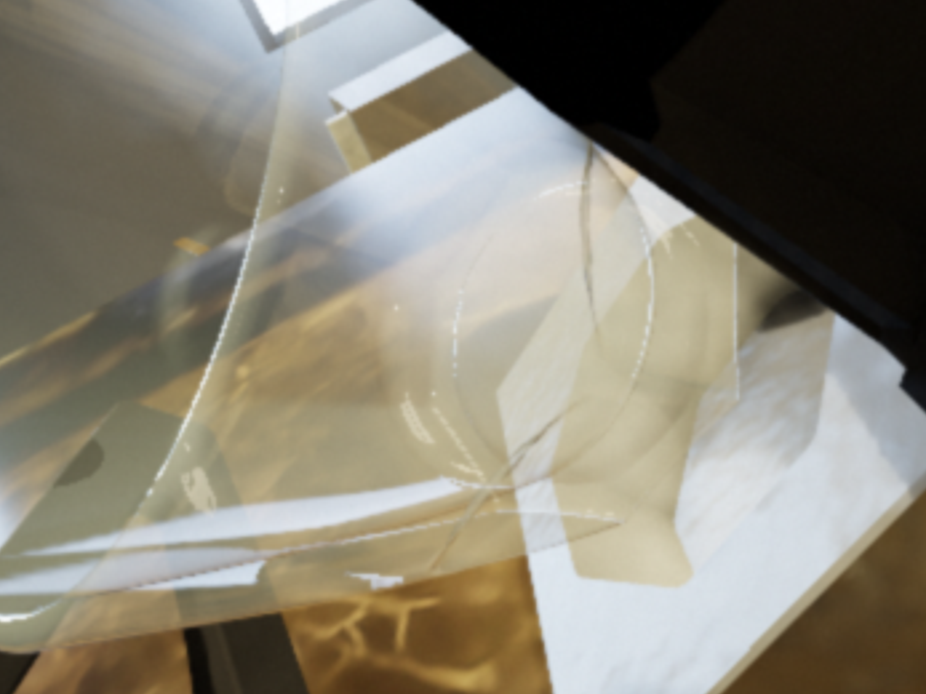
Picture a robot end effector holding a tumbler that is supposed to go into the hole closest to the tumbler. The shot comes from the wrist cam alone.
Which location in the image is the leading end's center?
x=565, y=330
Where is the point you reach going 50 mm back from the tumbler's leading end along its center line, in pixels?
x=317, y=258
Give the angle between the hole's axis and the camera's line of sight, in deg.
59.6 degrees
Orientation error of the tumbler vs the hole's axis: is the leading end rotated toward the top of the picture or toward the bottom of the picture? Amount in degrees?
up, 5.5 degrees
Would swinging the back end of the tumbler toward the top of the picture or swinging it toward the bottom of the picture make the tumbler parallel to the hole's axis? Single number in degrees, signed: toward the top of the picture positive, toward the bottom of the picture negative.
5.5
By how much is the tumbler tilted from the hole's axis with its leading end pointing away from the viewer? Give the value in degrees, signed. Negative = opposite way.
31.0
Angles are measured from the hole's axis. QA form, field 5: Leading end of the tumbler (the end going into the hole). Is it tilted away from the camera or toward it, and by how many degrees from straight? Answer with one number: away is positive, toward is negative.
31.0°
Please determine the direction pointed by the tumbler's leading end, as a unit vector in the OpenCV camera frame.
[0.70, 0.17, 0.70]
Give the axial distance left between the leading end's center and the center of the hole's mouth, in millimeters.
21 mm
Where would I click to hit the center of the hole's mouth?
x=669, y=379
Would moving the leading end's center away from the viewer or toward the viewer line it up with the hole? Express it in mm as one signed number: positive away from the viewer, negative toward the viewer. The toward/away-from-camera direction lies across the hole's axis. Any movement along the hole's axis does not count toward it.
0
